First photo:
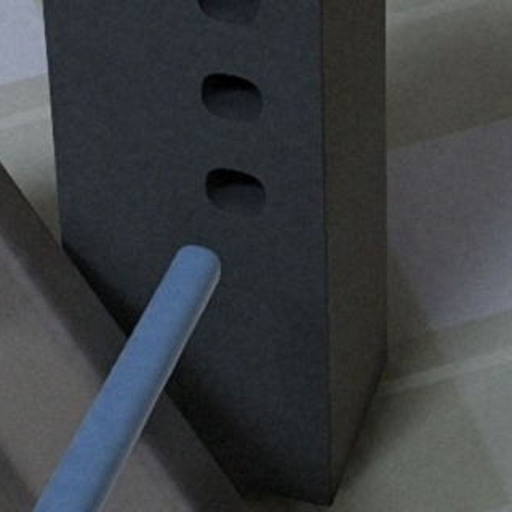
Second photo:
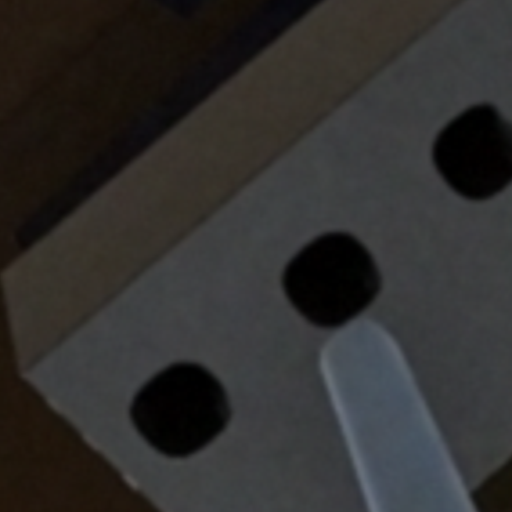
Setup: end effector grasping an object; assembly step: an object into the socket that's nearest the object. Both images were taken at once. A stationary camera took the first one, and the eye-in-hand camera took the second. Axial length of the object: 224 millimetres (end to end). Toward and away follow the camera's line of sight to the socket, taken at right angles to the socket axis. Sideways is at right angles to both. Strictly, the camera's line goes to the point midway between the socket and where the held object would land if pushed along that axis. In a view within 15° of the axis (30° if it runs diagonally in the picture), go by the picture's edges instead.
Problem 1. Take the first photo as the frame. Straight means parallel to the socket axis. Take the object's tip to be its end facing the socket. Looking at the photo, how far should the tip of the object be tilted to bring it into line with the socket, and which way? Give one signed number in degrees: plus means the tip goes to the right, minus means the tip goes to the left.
-4°
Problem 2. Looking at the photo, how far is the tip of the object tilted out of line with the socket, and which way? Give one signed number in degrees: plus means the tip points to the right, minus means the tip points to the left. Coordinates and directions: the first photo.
4°
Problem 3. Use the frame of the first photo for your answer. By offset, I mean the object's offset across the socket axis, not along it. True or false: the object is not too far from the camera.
True
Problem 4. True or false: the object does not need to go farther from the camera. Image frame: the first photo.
False
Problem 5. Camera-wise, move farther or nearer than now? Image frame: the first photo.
Farther
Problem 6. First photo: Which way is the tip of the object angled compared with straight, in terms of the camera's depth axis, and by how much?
Away from the camera, 3°
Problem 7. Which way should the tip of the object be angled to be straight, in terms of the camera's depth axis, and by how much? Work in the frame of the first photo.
Toward the camera, 3°
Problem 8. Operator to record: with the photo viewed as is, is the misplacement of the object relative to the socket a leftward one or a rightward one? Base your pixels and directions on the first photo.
Rightward
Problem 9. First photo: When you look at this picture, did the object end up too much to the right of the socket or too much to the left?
right
